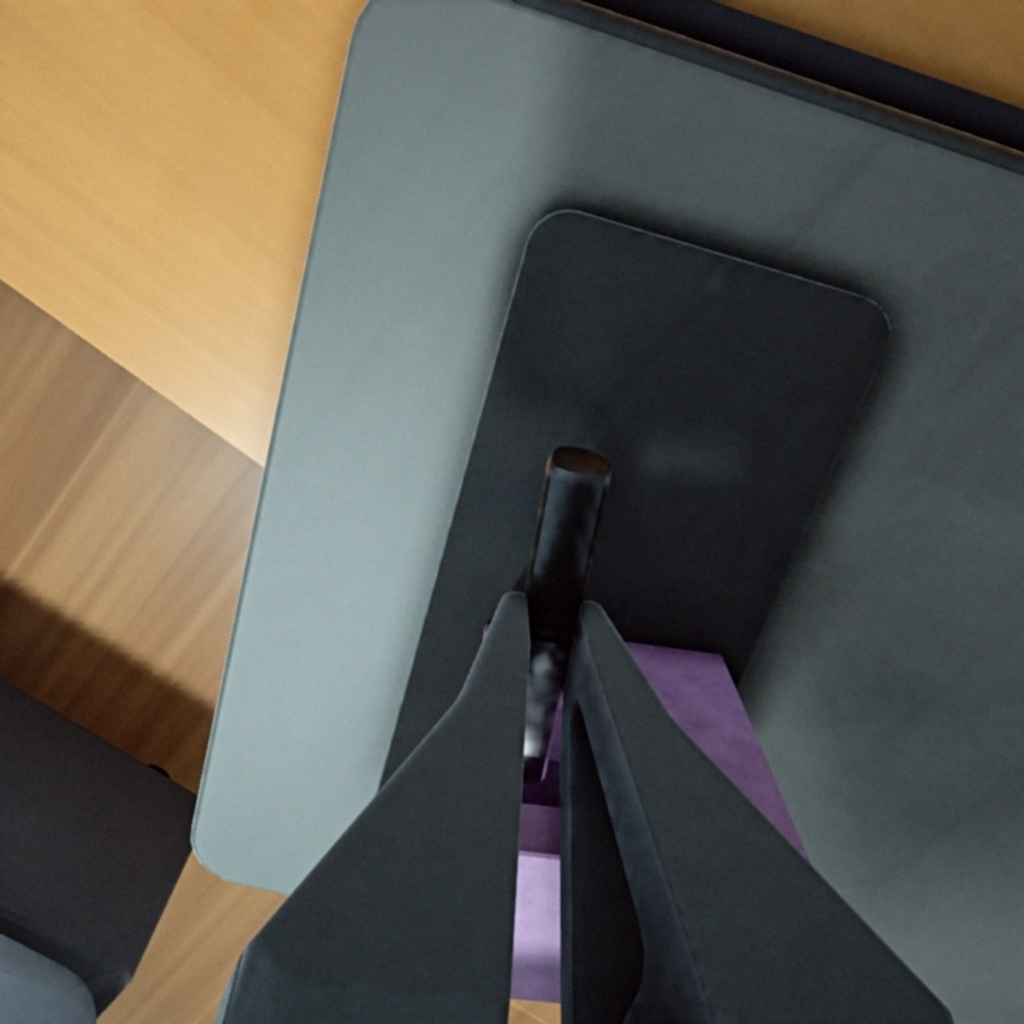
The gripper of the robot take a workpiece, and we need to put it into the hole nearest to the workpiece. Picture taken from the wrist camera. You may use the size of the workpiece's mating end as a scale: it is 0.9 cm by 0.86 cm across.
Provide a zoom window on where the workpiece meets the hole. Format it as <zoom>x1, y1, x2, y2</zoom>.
<zoom>400, 560, 710, 870</zoom>
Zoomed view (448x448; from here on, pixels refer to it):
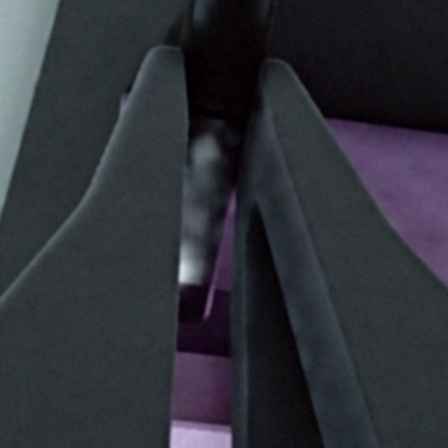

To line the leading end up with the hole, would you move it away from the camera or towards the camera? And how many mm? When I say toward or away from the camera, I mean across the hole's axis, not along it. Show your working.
Leading end at (174, 297), hole at (201, 319)
Gap along the axis ≈ 1.2 mm
Pushed straight in, it lands at (173, 305)
Its miss has a component of 8.2 px away from the camera
Scale that way ≈ 5.4 px/mm
Offset = 8.2 / 5.4 = 1.5 mm
Final answer: towards, 1.5 mm

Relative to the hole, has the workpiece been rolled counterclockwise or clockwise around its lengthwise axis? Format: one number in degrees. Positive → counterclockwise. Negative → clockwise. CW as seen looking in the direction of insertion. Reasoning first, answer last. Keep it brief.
Across its leading end, its midline runs from (140, 290) to (209, 303)
Matched to the hole, that would run from (140, 293) to (209, 300)
So it's rolled about 6° clockwise
Final answer: -6

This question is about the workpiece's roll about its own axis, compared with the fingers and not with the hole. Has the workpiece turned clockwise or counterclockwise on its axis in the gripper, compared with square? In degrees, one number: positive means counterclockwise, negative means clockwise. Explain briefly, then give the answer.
Across its leading end, its midline runs from (140, 290) to (209, 303)
Square in the fingers, that would run from (140, 293) to (209, 300)
So it's rolled about 6° clockwise
Final answer: -6

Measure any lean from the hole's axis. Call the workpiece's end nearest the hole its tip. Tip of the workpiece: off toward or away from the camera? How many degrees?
Away, 9°

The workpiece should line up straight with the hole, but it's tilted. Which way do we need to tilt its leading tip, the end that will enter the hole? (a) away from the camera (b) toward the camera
b
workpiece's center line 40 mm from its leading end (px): (226, 29)
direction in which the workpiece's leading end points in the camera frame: [-0.13, 0.85, 0.51]
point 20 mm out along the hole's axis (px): (228, 179)
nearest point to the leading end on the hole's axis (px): (202, 311)
